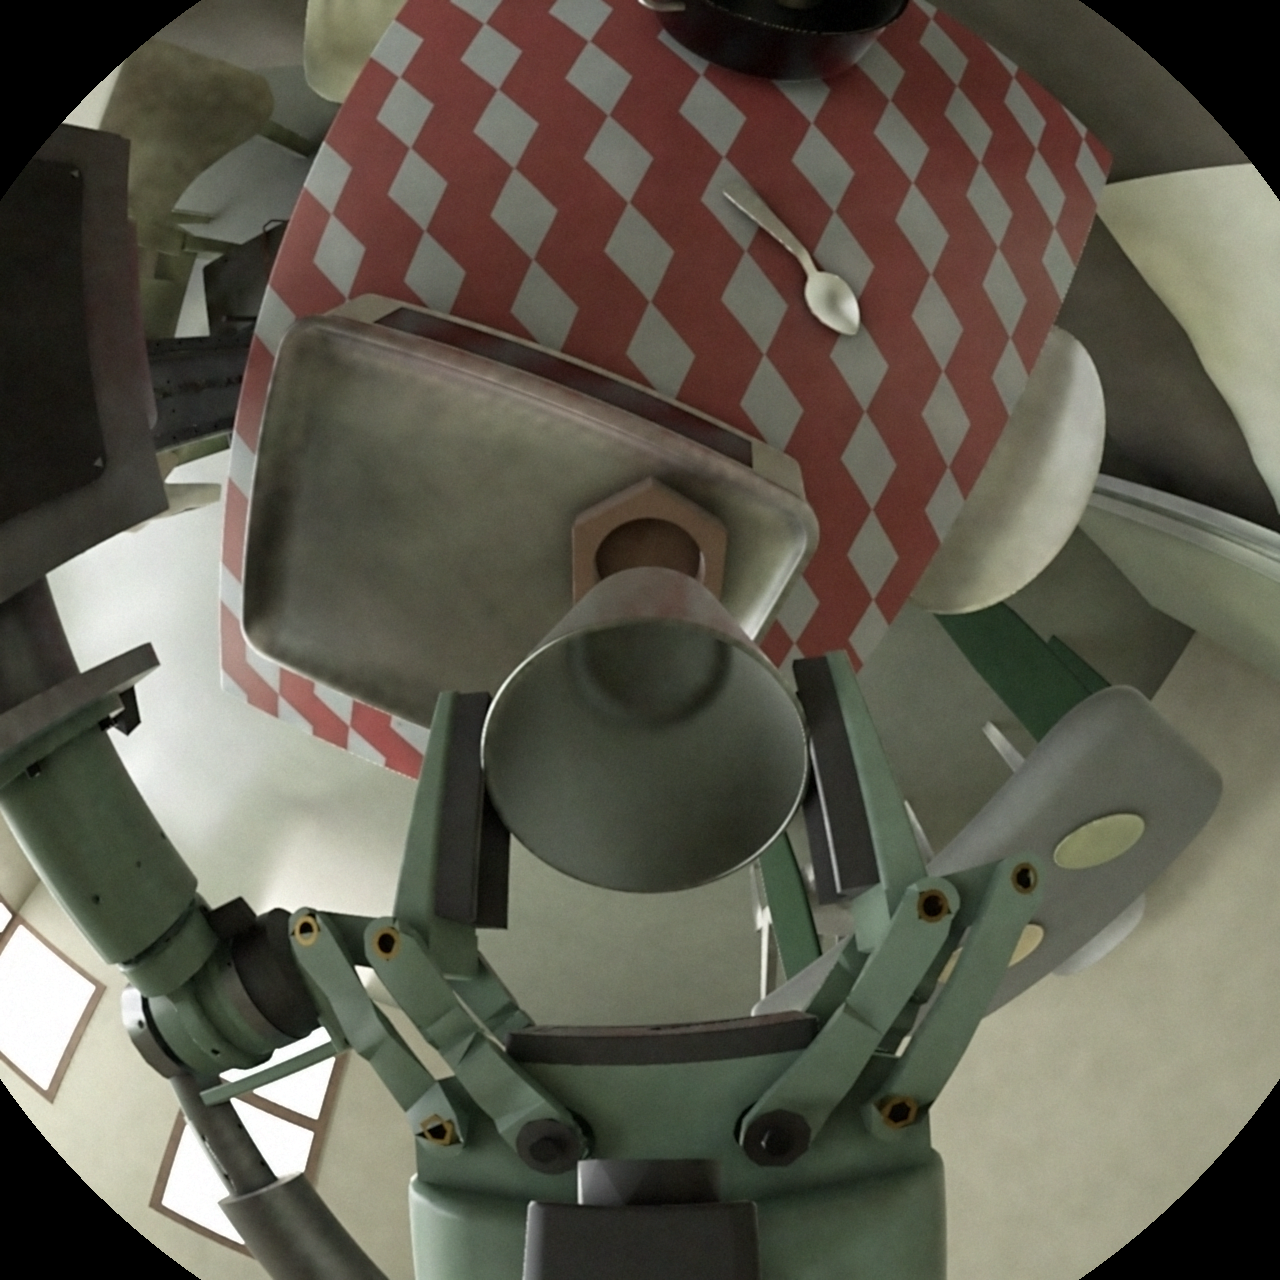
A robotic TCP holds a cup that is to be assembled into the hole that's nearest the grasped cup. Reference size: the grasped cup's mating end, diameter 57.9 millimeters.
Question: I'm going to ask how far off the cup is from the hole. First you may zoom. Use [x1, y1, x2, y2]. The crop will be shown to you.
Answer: [360, 300, 1060, 1000]
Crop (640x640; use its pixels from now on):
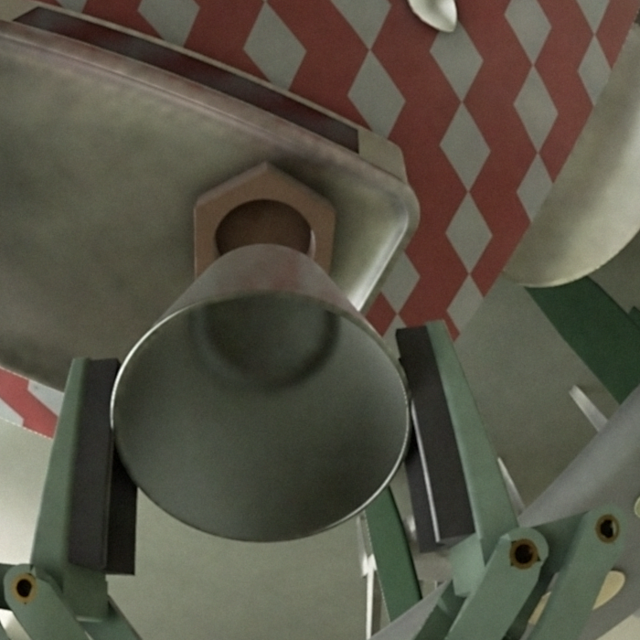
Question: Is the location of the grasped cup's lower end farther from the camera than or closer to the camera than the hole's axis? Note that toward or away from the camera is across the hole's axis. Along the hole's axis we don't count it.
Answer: Closer
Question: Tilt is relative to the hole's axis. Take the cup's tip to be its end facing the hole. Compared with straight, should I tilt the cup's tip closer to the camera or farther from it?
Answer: Closer to the camera.
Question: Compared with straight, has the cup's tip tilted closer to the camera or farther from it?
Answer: Farther from the camera.
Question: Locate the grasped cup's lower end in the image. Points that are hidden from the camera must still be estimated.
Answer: (264, 317)
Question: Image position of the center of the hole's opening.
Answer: (263, 248)
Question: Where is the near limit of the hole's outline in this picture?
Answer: (261, 198)
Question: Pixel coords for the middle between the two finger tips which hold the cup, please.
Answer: (257, 336)
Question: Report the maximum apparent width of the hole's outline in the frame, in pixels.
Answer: 103 px
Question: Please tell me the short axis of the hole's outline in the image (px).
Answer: 95 px
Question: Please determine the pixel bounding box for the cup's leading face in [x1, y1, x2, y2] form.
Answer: [189, 243, 339, 384]
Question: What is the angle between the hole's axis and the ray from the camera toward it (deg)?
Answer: 21°
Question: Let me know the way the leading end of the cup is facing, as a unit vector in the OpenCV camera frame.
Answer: [0.03, -0.34, 0.94]
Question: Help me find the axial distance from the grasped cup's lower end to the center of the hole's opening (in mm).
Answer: 112 mm
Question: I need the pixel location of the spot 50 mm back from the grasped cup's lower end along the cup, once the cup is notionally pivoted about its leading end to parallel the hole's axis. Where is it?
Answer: (267, 407)
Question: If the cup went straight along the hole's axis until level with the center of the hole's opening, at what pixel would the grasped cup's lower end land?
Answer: (261, 221)
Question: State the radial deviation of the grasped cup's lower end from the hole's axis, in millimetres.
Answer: 17 mm
